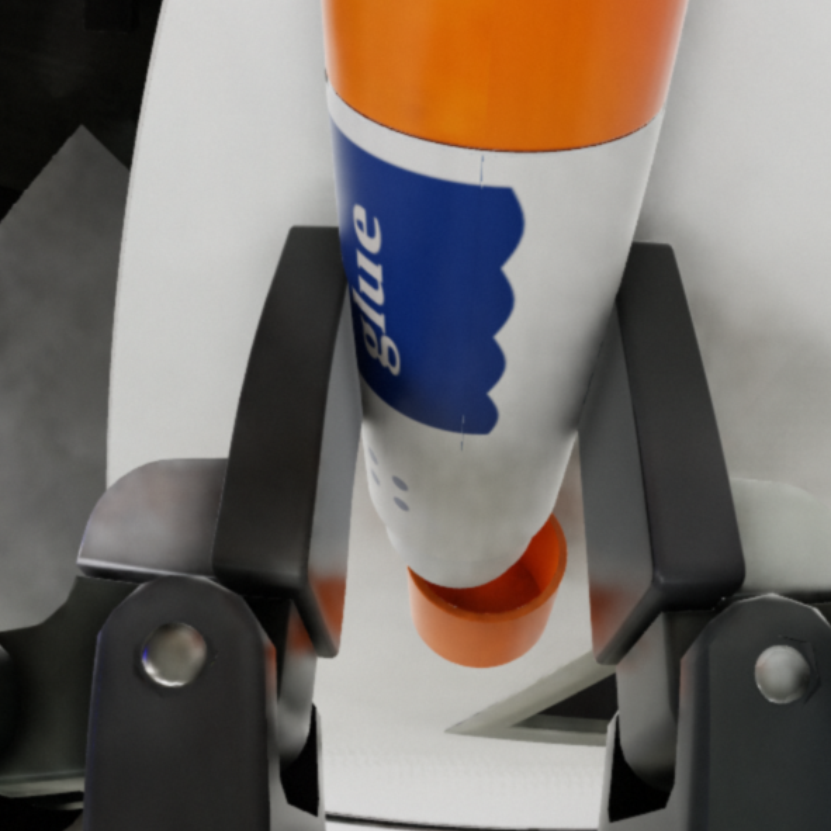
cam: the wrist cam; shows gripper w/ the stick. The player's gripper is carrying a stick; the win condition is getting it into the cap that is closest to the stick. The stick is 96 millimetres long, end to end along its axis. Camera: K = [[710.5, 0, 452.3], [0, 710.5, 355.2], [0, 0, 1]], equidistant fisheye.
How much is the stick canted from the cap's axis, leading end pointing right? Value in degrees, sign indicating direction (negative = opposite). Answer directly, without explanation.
-1

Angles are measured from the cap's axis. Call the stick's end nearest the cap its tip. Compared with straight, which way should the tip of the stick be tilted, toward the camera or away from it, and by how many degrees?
Toward the camera, 4°

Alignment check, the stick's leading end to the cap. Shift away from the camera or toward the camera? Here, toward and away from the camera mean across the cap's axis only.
Toward

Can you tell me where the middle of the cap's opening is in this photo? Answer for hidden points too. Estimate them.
(486, 547)

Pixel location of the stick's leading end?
(458, 528)

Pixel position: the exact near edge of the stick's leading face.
(453, 588)

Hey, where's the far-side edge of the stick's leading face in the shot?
(464, 473)

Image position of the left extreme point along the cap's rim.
(414, 541)

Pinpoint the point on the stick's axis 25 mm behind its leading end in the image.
(466, 444)

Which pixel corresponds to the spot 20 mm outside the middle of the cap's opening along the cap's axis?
(494, 480)

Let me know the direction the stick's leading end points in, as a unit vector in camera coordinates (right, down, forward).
[-0.03, 0.65, 0.76]

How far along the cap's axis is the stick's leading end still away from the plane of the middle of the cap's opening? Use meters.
0.005 m

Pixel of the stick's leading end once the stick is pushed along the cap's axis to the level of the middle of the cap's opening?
(458, 542)

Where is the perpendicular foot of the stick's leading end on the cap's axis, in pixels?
(488, 534)
